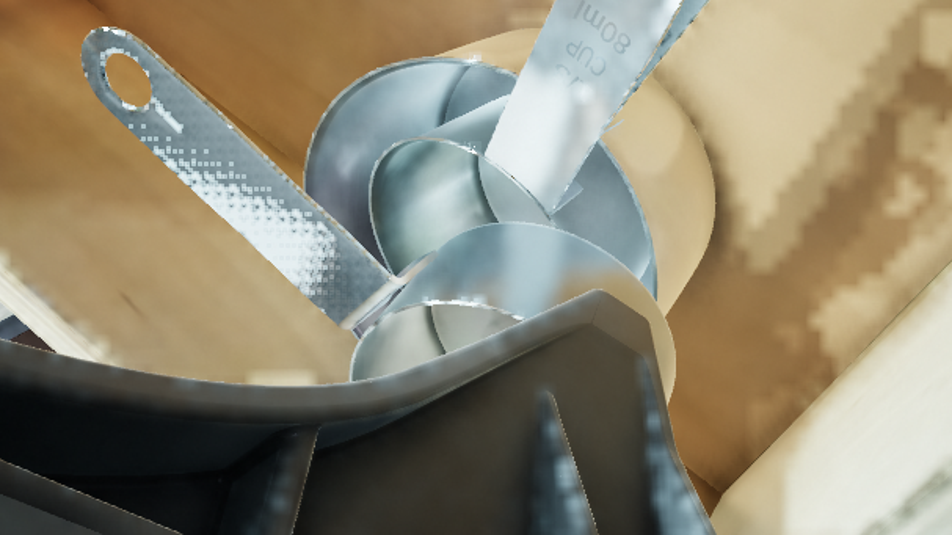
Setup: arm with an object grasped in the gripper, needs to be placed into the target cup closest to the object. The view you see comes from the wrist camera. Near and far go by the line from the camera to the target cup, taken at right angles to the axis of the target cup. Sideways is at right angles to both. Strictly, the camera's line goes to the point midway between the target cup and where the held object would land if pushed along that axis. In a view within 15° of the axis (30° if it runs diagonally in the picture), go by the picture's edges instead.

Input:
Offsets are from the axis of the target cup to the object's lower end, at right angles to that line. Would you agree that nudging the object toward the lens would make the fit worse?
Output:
Yes

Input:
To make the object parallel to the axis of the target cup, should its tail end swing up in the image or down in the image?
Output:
Up

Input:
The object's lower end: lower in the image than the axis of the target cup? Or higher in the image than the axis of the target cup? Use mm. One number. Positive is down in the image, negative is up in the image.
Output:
+21

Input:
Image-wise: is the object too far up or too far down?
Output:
Too far down

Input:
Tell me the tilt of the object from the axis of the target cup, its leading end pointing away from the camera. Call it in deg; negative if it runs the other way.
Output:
+1

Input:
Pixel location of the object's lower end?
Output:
x=543, y=331

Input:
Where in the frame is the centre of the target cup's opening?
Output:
x=468, y=260

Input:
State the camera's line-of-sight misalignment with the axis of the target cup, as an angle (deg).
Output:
44 deg

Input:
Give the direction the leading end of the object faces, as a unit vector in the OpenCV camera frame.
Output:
[0.38, -0.55, 0.74]

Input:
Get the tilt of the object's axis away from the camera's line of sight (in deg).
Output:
44 deg

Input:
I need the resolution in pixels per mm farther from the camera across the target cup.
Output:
3.5

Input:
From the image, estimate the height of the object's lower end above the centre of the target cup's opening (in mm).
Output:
5 mm

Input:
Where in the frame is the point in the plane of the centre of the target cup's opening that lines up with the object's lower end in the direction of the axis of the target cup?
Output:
x=554, y=320

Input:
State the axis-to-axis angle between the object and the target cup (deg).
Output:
11 deg
